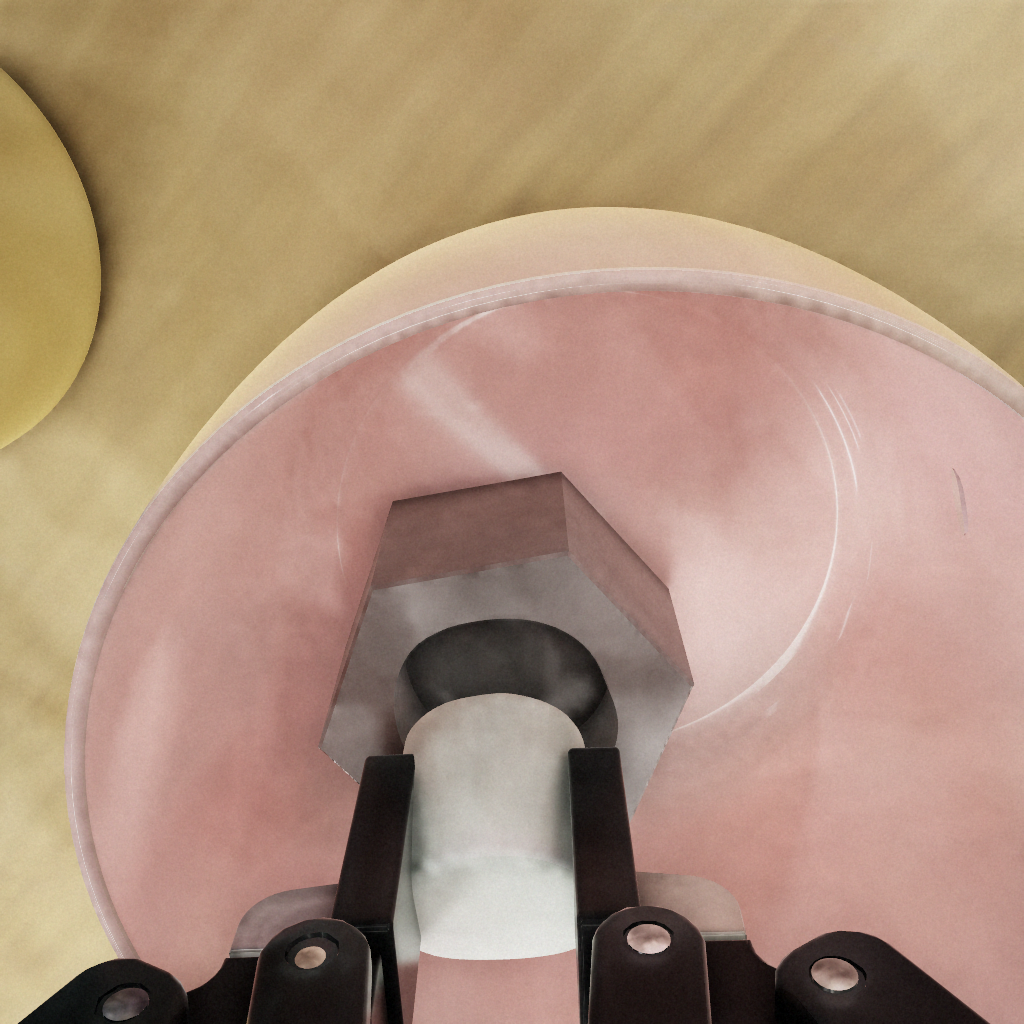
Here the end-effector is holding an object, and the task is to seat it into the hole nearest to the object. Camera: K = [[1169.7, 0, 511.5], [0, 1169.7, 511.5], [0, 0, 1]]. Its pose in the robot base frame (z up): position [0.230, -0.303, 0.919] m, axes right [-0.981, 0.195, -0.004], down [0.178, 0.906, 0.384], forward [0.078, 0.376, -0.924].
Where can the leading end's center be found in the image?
[497, 745]
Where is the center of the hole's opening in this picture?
[503, 718]
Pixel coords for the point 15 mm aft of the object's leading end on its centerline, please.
[497, 830]
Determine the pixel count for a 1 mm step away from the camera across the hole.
5.5
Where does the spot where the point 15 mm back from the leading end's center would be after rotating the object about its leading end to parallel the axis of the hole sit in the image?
[495, 806]
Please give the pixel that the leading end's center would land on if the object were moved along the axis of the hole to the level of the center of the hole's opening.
[497, 731]
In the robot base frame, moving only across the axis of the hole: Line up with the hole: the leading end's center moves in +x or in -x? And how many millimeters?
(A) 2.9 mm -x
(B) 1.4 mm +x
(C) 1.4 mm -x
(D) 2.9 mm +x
C
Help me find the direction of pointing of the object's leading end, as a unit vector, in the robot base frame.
[-0.05, -0.32, -0.95]
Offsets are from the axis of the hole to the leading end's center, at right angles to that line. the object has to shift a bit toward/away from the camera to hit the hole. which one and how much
toward, 2.5 mm
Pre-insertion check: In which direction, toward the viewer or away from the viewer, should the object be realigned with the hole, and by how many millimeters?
Toward the viewer, 2.5 mm
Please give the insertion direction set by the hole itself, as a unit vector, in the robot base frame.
[0.00, 0.00, -1.00]
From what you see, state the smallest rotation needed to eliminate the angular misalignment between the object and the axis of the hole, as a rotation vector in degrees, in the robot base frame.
[19, -3, 0]
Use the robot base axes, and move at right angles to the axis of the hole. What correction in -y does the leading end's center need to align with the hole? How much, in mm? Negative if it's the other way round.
2.2
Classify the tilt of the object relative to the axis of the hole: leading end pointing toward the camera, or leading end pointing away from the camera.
Toward
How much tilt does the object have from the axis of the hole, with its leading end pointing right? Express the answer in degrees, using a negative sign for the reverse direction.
-1.4
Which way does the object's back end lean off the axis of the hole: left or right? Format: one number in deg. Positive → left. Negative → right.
-1.4
